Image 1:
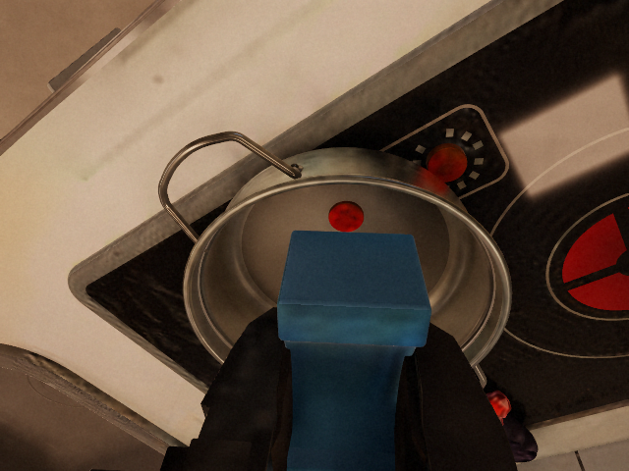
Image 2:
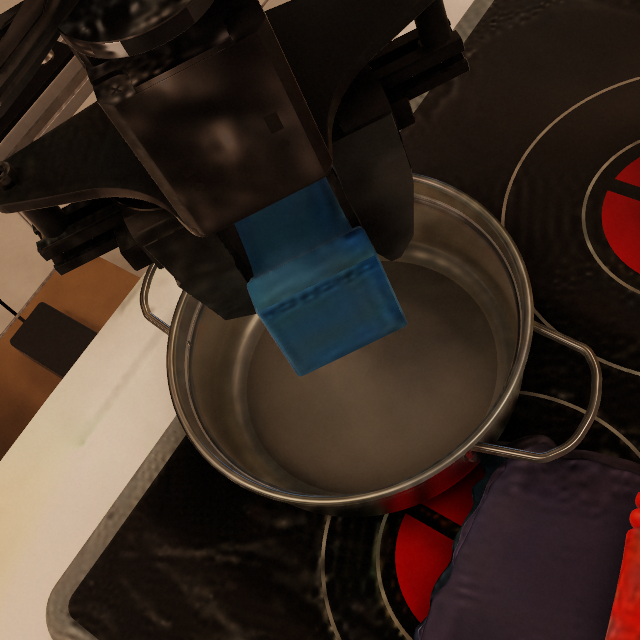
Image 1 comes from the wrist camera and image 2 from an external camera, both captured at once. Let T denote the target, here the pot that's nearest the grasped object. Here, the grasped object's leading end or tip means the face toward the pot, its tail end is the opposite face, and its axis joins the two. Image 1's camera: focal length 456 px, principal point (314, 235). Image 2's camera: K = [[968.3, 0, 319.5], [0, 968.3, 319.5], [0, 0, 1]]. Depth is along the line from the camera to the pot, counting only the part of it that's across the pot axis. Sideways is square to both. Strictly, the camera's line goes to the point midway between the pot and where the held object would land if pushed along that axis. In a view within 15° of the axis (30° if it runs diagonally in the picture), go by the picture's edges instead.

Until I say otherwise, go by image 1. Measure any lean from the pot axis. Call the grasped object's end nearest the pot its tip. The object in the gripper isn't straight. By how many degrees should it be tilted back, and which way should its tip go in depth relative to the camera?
6°, tip toward the camera
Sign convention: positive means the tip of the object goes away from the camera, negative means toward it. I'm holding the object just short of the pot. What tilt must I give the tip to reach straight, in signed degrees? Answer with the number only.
-6
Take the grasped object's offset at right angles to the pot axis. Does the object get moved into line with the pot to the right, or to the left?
left
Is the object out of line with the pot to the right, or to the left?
right
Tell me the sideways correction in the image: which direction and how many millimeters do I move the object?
Left, 1 mm
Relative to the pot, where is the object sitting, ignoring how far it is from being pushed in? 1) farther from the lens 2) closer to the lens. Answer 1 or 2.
2
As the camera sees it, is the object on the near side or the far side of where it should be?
the near side
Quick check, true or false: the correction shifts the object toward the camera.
False
